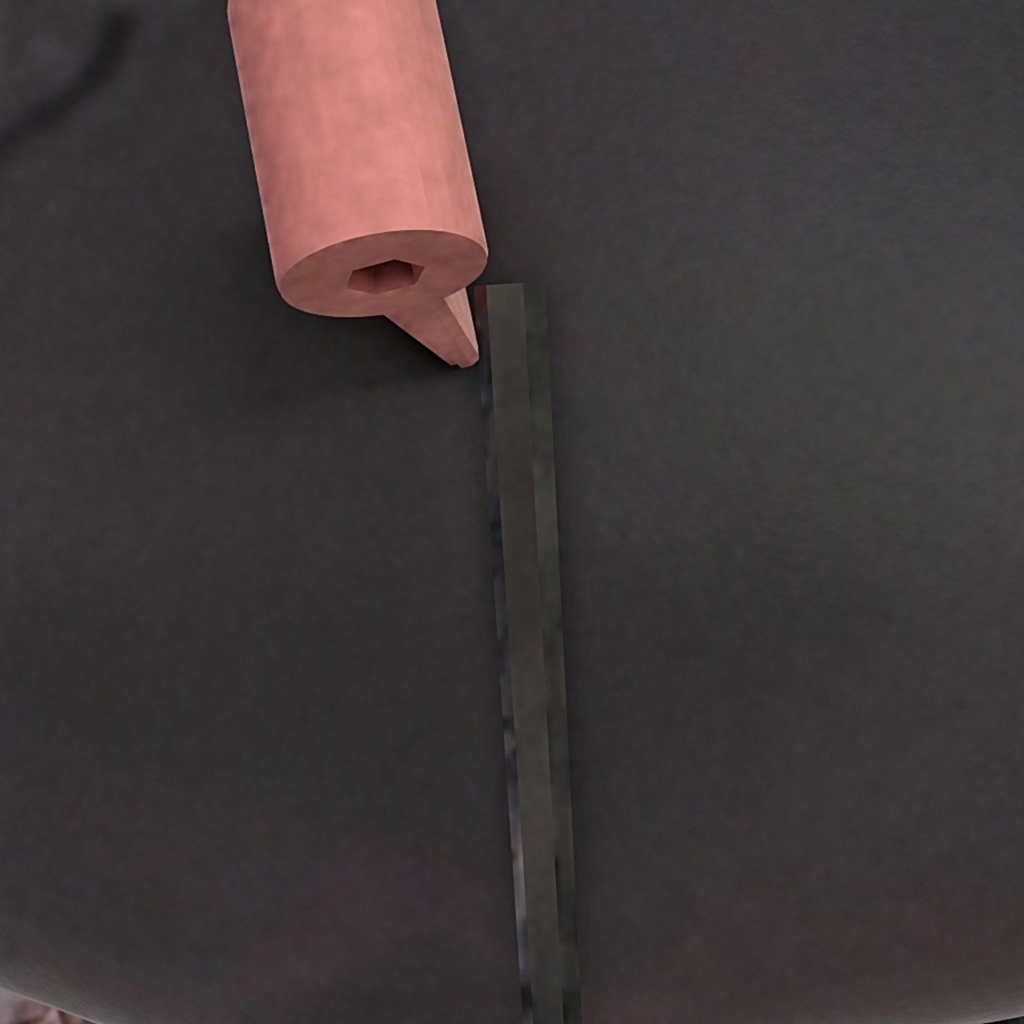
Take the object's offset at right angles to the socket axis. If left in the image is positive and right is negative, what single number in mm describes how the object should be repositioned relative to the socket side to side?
+9 mm
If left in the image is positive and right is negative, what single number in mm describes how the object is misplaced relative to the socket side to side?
-9 mm
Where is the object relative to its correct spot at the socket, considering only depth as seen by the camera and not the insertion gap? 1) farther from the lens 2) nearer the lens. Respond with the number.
2
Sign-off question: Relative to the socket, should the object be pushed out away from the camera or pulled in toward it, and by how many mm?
Out away from the camera, 2 mm
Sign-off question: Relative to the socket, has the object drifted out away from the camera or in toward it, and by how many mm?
In toward the camera, 2 mm
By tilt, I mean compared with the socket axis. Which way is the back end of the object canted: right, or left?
It's canted left.
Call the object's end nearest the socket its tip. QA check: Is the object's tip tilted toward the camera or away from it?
The tip is tilted 20.1° toward the camera.
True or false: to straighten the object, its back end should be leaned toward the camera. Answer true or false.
true
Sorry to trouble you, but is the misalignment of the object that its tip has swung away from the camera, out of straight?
No
